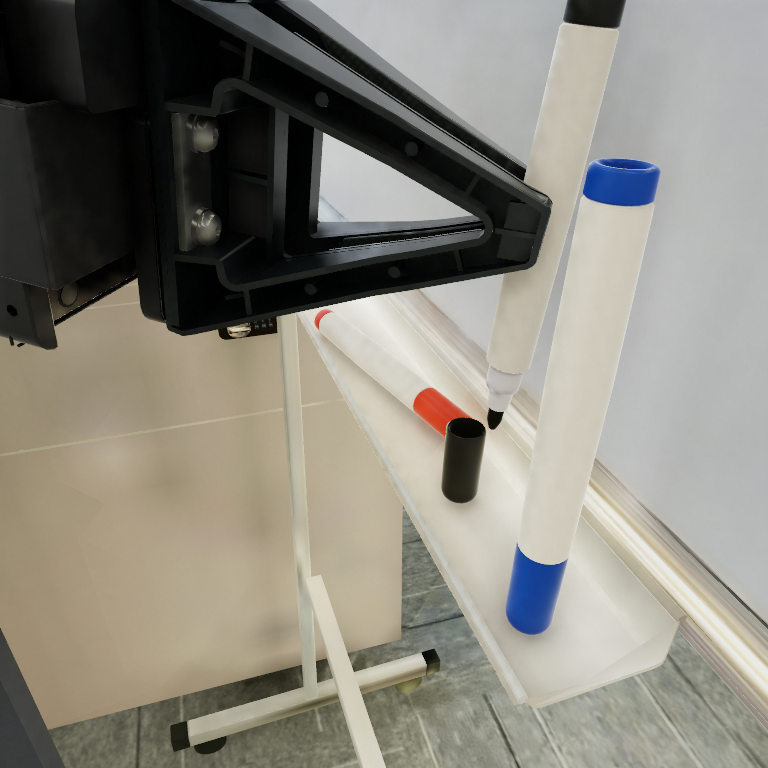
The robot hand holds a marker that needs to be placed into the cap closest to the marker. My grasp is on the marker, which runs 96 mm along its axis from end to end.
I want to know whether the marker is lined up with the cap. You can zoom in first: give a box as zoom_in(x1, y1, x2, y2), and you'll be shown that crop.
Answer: zoom_in(410, 330, 590, 510)
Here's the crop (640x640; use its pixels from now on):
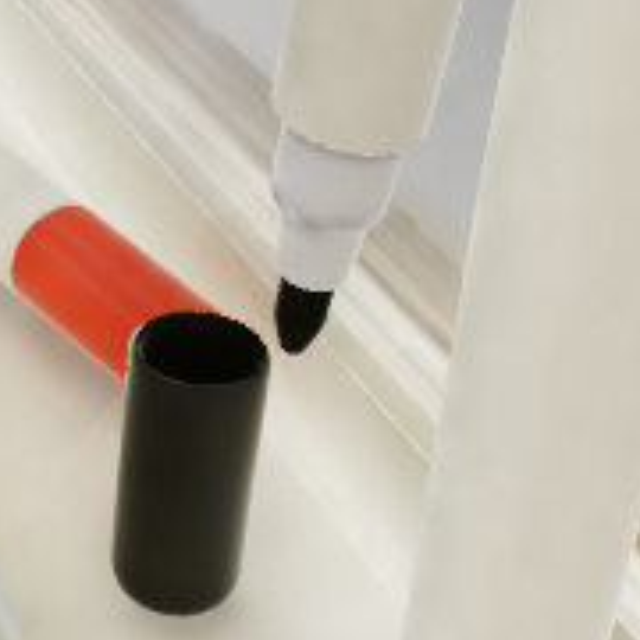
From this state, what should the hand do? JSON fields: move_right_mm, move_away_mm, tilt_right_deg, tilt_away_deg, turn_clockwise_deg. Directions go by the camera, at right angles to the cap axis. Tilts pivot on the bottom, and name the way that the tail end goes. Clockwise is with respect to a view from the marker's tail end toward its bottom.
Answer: {"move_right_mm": -6.6, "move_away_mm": 2.9, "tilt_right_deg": -6, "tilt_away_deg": 1, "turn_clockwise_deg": 0}
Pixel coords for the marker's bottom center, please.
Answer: x=291, y=351
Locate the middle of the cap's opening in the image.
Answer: x=200, y=348
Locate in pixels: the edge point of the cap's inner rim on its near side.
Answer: x=196, y=383
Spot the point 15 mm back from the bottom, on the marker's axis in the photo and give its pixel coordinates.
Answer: x=333, y=178
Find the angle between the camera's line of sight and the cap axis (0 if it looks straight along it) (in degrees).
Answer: 56°
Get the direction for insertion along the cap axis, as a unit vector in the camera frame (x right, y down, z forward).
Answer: [0.00, 0.86, 0.51]
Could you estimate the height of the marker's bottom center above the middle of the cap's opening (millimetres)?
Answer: 3 mm
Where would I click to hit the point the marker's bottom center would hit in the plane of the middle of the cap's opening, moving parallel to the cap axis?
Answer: x=287, y=380
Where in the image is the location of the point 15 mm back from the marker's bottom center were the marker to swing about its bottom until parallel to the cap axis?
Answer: x=311, y=173
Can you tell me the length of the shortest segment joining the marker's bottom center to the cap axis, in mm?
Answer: 7 mm
